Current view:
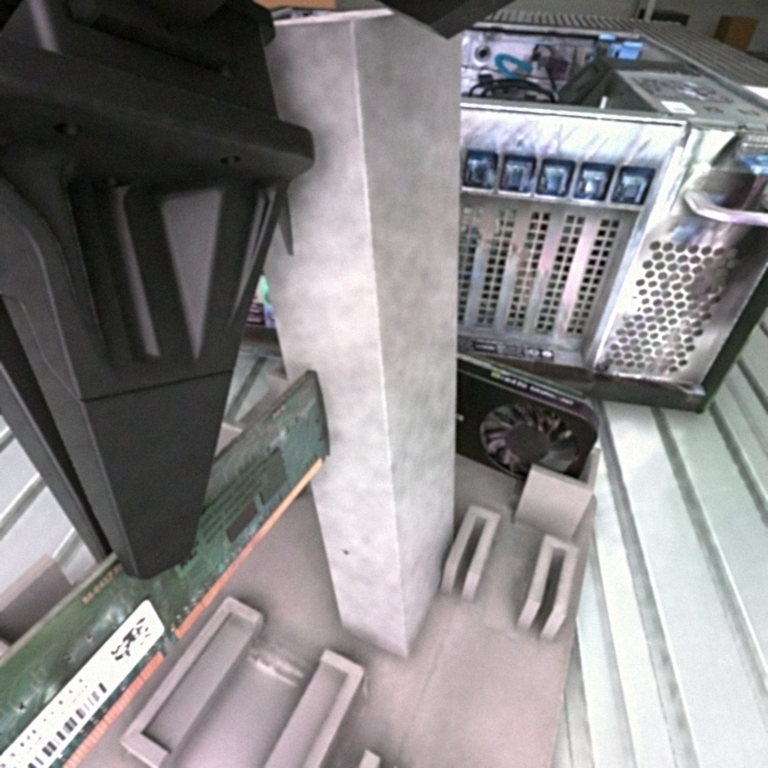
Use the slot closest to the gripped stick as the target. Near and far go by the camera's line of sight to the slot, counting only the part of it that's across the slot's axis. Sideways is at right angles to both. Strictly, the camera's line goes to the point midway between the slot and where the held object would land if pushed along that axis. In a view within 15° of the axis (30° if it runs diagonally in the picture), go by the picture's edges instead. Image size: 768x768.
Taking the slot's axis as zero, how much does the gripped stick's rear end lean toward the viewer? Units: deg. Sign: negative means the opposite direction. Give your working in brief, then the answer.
Leading end at [318, 416]
50 mm back along its center line: [186, 559]
If it were straight, that would be at [191, 564]
The difference has a component of 0.9 px toward the viewer
At about 1.71 px/mm, that's 0.9 / 1.71 = 0.5 mm
Its rear end leans asin(0.5 / 50) = 1° that way, so its leading end points away from the viewer
Answer: 1

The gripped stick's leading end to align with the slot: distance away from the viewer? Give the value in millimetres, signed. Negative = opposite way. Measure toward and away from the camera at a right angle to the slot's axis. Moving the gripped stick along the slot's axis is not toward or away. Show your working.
Leading end at [318, 416], slot at [320, 415]
Gap along the axis ≈ 2.5 mm
Pushed straight in, it lands at [322, 411]
Its miss has a component of 4.9 px toward the viewer
Scale that way ≈ 2.23 px/mm
Offset = 4.9 / 2.23 = 2.2 mm
Answer: 2.2

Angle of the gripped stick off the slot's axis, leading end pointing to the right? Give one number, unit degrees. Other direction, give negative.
2

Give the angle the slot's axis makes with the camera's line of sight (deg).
52

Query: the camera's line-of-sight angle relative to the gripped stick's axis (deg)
52

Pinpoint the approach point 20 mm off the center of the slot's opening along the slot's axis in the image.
[279, 463]
